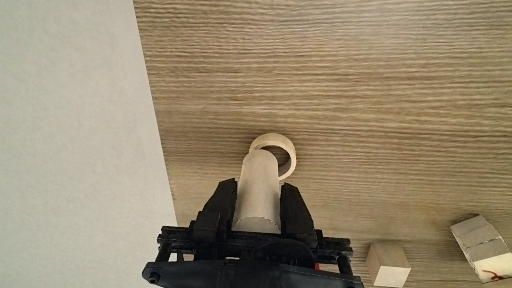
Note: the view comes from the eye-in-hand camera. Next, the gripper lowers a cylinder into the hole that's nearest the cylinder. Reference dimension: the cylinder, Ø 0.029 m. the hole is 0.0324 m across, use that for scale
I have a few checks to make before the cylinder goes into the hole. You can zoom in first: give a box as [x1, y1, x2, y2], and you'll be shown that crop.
[200, 120, 350, 270]
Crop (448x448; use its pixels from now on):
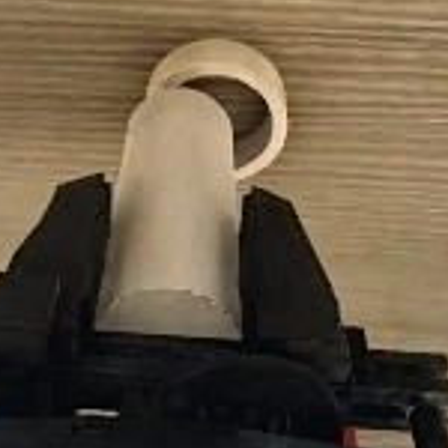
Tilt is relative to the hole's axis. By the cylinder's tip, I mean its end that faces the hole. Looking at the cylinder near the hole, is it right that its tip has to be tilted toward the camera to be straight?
Yes
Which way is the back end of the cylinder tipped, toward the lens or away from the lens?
Toward the lens
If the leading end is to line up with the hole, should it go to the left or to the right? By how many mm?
10 mm right
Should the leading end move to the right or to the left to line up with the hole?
right
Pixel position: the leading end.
(179, 135)
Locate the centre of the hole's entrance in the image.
(214, 125)
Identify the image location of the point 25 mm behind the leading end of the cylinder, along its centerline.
(177, 179)
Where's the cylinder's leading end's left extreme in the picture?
(127, 132)
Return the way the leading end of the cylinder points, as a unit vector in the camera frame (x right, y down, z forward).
[0.04, -0.38, 0.92]
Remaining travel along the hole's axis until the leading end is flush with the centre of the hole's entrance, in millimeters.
5 mm
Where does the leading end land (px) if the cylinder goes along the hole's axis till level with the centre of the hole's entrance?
(180, 124)
